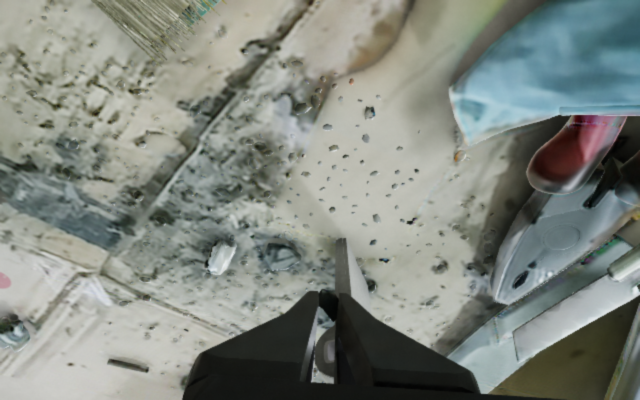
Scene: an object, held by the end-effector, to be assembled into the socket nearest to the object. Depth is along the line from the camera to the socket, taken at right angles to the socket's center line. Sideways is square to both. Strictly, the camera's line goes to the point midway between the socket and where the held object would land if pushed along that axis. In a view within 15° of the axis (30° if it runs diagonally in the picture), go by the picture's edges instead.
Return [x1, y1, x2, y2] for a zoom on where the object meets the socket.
[300, 280, 400, 380]
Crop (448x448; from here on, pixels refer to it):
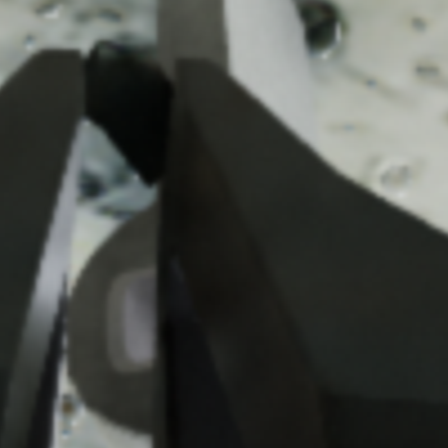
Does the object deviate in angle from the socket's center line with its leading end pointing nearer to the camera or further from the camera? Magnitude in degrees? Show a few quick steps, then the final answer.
If it were straight, the object would be seen about 41° from end-on
It's seen about 50° from end-on
Its back end leans 50 - 41 = 9° further from the camera, so its leading end points nearer to the camera
Final answer: 9 degrees nearer
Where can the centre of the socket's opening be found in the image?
(201,306)
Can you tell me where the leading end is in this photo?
(162,178)
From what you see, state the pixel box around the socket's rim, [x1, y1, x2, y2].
[123, 248, 283, 364]
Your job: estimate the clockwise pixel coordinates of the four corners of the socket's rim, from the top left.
(123,282), (277,248), (283,331), (124,364)
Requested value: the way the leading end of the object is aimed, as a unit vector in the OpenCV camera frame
[0.36, 0.79, 0.49]
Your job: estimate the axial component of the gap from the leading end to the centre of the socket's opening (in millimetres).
13.8
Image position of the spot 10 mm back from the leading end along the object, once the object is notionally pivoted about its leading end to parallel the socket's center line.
(114,88)
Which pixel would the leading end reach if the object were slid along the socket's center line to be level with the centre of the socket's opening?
(223,294)
